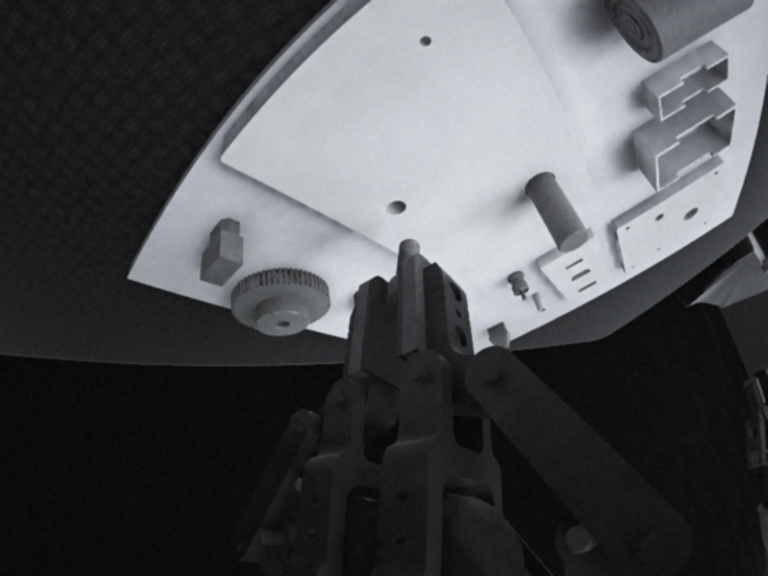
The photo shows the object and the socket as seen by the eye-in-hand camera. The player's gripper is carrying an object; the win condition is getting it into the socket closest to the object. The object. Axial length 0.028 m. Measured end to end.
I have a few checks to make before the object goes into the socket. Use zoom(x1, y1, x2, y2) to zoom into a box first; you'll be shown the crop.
zoom(320, 140, 460, 280)
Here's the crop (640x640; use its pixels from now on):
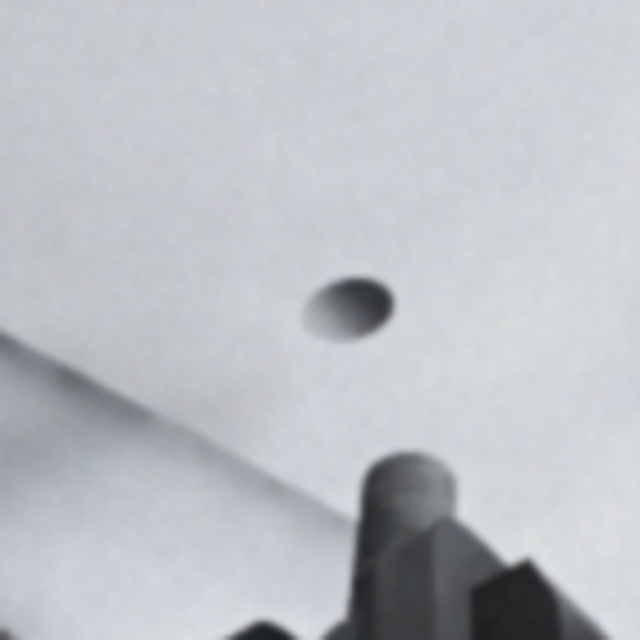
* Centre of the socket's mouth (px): (347,312)
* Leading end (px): (410,486)
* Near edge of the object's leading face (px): (402,450)
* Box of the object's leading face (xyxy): [363, 450, 456, 519]
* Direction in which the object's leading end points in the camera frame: [0.11, -0.76, 0.64]
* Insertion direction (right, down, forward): [-0.20, -0.85, 0.49]
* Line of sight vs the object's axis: 43°
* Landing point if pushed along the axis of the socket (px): (343,273)
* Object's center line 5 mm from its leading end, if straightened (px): (424,533)

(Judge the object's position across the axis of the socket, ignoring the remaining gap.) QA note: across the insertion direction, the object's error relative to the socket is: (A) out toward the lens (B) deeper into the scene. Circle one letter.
A

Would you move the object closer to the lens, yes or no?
No

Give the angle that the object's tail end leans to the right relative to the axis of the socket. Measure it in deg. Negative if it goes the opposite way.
-15

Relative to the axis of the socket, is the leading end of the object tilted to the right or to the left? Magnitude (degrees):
15° right
